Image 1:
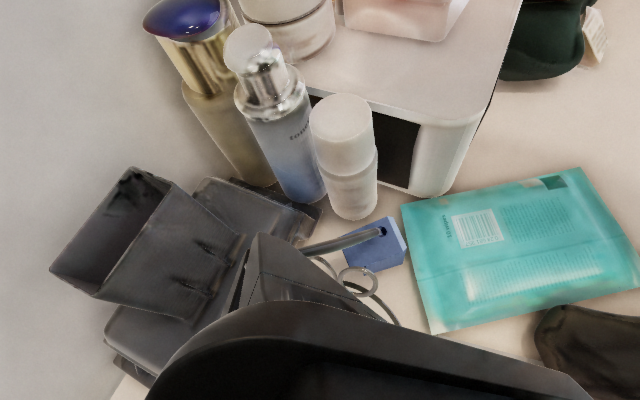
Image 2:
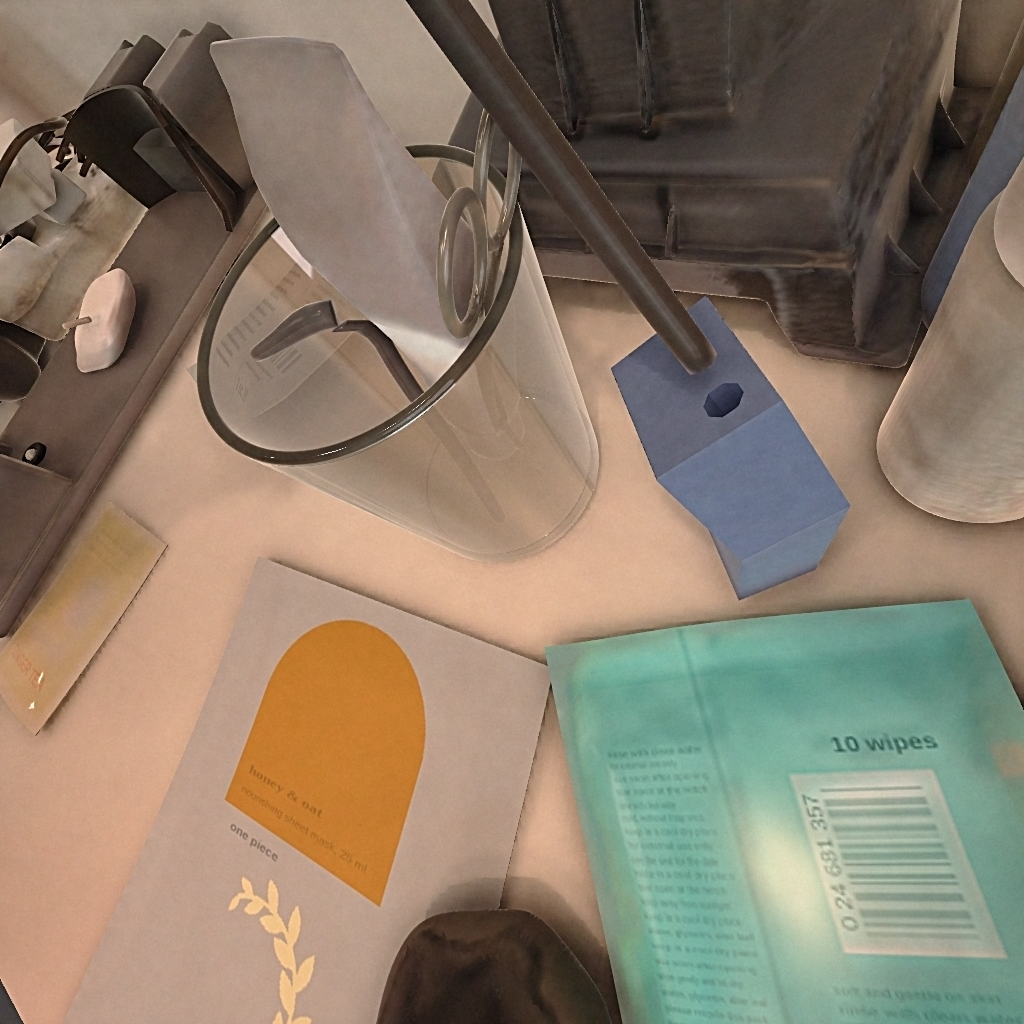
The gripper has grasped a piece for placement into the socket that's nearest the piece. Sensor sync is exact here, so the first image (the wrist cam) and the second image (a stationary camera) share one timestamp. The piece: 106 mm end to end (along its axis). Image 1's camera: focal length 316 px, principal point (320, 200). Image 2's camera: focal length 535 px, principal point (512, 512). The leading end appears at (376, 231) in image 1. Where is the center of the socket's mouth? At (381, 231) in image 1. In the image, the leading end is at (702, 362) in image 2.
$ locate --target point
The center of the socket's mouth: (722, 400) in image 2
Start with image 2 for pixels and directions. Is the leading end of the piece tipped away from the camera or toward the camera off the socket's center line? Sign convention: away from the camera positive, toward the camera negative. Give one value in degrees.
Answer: -12
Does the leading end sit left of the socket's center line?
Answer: no
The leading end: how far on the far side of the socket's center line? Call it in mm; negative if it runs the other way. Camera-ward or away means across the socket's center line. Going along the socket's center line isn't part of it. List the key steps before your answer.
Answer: Leading end at (702, 362), socket at (722, 400)
Gap along the axis ≈ 8.2 mm
Pushed straight in, it lands at (724, 391)
Its miss has a component of 6.1 px away from the camera
Scale that way ≈ 4.23 px/mm
Offset = 6.1 / 4.23 = 1.4 mm
Answer: 1.4
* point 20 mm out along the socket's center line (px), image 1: (376, 232)
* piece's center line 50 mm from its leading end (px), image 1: (337, 242)
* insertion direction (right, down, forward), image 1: [0.32, 0.07, 0.95]
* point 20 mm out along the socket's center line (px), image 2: (663, 321)
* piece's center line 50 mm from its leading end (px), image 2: (483, 51)
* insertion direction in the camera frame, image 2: [0.67, 0.44, 0.60]
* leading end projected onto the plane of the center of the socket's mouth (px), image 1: (378, 231)
